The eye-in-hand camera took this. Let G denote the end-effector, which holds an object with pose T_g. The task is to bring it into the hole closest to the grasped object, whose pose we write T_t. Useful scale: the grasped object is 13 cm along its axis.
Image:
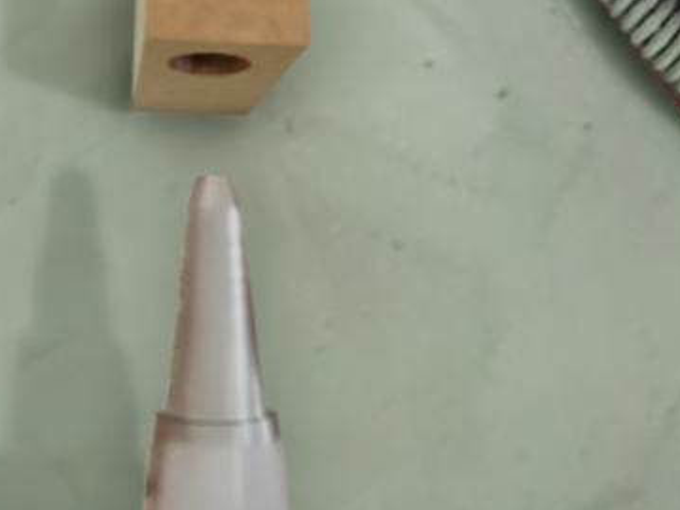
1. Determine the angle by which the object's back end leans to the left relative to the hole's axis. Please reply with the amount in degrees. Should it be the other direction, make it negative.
0

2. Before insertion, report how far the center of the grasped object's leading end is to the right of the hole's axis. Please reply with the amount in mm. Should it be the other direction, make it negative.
1

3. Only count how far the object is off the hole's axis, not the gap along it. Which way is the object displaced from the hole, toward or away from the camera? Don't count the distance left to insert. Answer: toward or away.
toward

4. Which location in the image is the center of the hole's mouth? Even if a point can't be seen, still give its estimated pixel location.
(208, 64)

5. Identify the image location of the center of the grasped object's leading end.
(213, 177)

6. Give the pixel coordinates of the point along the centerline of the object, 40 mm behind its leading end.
(214, 443)

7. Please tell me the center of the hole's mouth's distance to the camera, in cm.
11.7 cm

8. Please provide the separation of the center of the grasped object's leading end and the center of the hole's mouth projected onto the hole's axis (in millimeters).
18 mm

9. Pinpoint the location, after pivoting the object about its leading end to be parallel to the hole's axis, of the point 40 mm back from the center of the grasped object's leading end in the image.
(215, 444)

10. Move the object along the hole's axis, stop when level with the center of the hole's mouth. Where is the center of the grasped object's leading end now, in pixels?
(213, 59)

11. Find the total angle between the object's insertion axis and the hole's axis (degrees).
1°
